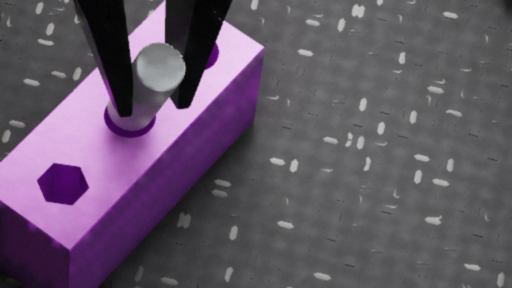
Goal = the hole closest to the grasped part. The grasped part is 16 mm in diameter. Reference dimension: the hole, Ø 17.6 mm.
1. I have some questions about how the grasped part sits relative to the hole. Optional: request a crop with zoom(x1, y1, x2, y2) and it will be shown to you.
zoom(0, 0, 230, 230)
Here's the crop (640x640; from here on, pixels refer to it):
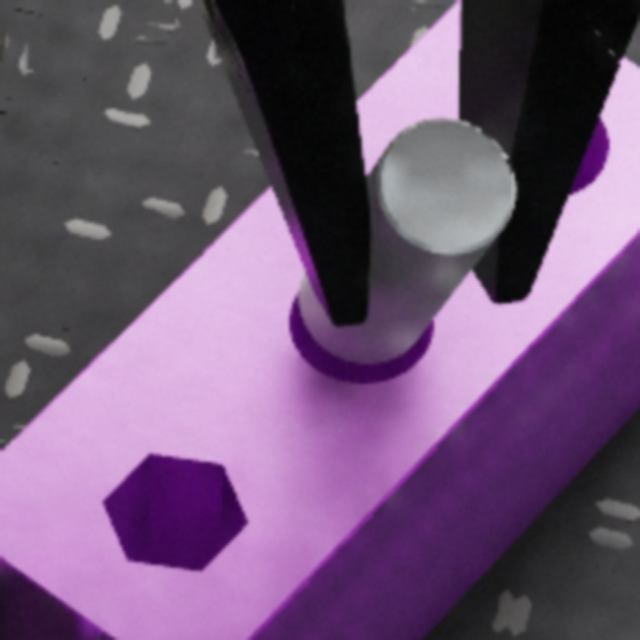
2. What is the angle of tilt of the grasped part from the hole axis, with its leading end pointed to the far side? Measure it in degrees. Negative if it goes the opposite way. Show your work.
Leading end at (363,300)
30 mm back along its center line: (413,231)
If it were straight, that would be at (372,156)
The difference has a component of 63.0 px to the near side
At about 7.07 px/mm, that's 63.0 / 7.07 = 8.9 mm
Its top leans asin(8.9 / 30) = 17° that way, so its leading end points to the far side
Answer: 17
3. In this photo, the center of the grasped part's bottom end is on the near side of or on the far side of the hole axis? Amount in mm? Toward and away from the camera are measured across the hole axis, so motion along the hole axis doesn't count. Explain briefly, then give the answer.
Leading end at (363,300), hole at (361,322)
Gap along the axis ≈ 4.6 mm
Pushed straight in, it lands at (362,321)
Its miss has a component of 1.2 px to the far side
Scale that way ≈ 6.86 px/mm
Offset = 1.2 / 6.86 = 0.2 mm
Answer: 0.2 mm to the far side
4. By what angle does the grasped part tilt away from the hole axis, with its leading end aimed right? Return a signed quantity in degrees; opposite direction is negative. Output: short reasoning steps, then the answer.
Leading end at (363,300)
30 mm back along its center line: (413,231)
If it were straight, that would be at (372,156)
The difference has a component of 45.2 px right
At about 8.65 px/mm, that's 45.2 / 8.65 = 5.2 mm
Its top leans asin(5.2 / 30) = 10° that way, so its leading end points left
Answer: -10
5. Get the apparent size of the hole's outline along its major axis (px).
145
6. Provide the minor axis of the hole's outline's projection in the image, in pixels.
120
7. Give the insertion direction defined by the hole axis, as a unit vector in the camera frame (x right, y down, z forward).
[-0.09, 0.54, 0.84]
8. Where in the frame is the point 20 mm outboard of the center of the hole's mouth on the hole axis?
(367,229)
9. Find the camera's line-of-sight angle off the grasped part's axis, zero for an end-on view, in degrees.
19
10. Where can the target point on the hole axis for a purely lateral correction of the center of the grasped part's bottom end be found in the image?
(362,301)
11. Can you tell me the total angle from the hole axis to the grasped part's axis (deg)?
20
